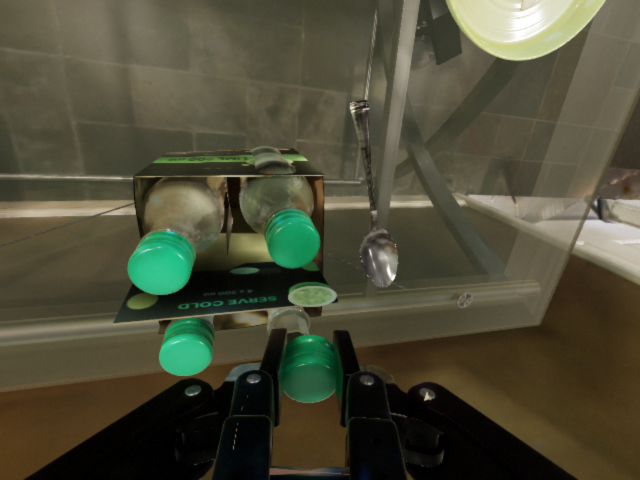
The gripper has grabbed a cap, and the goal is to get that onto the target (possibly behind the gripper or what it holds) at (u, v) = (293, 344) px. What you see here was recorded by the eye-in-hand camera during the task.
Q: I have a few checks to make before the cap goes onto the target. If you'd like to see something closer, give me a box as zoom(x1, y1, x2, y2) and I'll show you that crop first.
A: zoom(200, 260, 370, 430)
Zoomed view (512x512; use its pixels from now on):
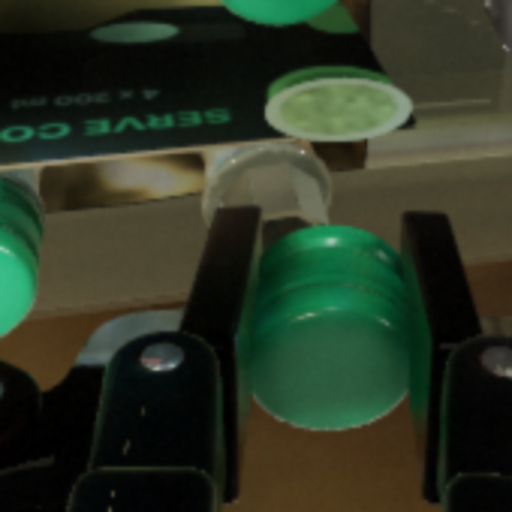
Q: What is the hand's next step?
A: Swing the cap's rear end 12° right, pivoting on its leading end. Shift the cap 7 mm left and 12 mm farther from the camera. Then push it straight on.
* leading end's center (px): (329, 284)
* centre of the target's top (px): (280, 253)
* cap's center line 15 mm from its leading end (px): (329, 363)
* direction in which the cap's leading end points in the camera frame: [-0.03, -0.42, 0.91]
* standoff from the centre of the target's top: 22 mm
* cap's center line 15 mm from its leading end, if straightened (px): (351, 360)
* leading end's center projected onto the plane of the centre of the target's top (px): (303, 194)
